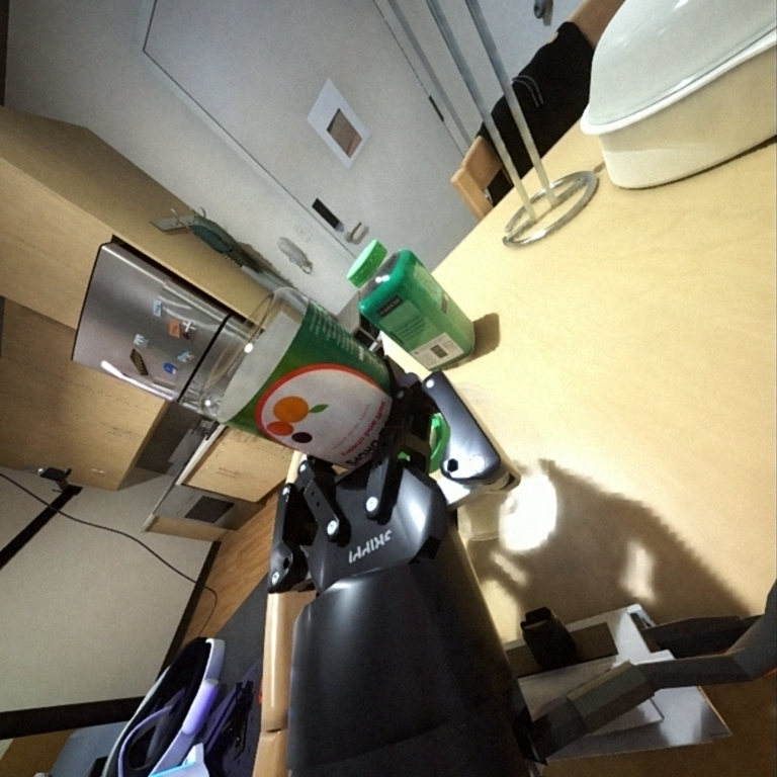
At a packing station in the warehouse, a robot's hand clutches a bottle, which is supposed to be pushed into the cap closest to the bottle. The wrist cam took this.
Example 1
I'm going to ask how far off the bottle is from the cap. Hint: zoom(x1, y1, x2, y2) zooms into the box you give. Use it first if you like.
zoom(210, 230, 500, 520)
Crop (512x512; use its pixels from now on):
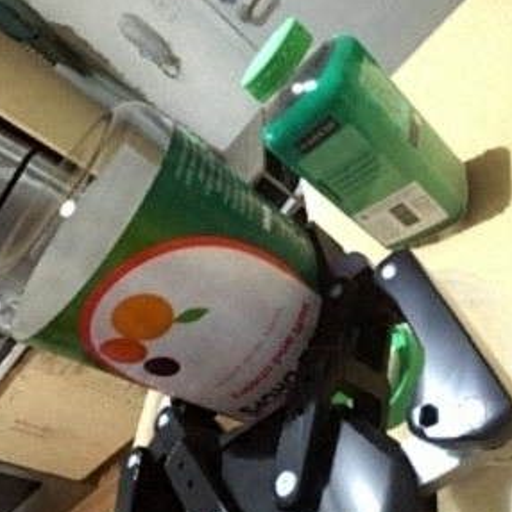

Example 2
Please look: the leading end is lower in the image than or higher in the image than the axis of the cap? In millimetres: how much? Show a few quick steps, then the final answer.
Leading end at [356, 376], cap at [365, 368]
Gap along the axis ≈ 5.7 mm
Pushed straight in, it lands at [364, 380]
Its miss has a component of 11.6 px down in the image
Scale that way ≈ 1.91 px/mm
Offset = 11.6 / 1.91 = 6.1 mm
=> 6.1 mm lower

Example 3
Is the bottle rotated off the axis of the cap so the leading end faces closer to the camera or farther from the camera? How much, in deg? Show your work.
If it were straight, the bottle would be seen about 49° from end-on
It's seen about 41° from end-on
Its rear end leans 49 - 41 = 8° closer to the camera, so its leading end points farther from the camera
=> 8 degrees farther

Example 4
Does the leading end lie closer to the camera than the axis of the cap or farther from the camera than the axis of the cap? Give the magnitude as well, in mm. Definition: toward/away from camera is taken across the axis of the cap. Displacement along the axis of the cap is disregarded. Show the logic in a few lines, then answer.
Leading end at [356, 376], cap at [365, 368]
Gap along the axis ≈ 5.7 mm
Pushed straight in, it lands at [364, 380]
Its miss has a component of 4.9 px closer to the camera
Scale that way ≈ 1.3 px/mm
Offset = 4.9 / 1.3 = 3.8 mm
=> 3.8 mm closer

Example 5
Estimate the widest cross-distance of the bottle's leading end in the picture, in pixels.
99

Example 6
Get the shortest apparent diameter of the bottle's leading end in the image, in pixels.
76

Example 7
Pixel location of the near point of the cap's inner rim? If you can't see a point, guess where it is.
[400, 387]

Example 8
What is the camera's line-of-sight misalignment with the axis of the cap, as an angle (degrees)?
48

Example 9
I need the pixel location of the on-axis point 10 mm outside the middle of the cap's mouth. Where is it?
[352, 360]
